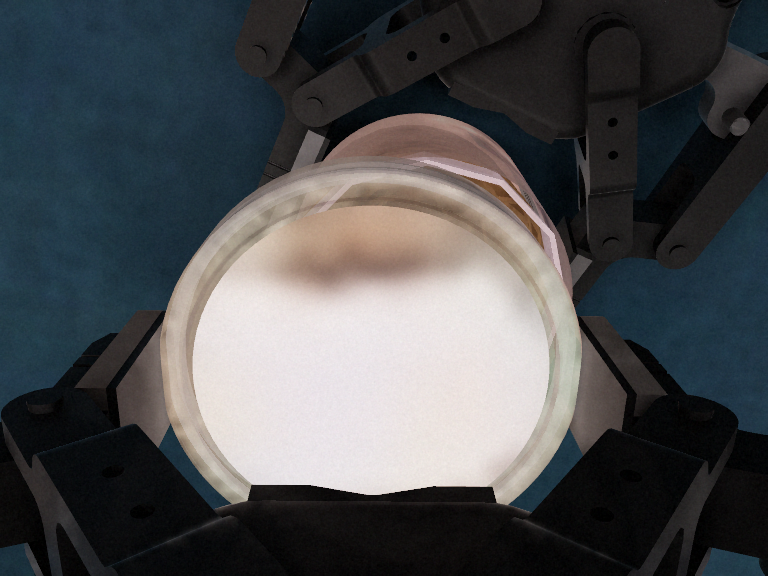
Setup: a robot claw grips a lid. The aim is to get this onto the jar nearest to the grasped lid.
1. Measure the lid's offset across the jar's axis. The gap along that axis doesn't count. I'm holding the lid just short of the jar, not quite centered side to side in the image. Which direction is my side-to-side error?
Leftward.

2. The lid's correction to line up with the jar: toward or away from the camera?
Away

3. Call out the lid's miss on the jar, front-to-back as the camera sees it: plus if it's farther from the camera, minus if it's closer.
-5.4 mm
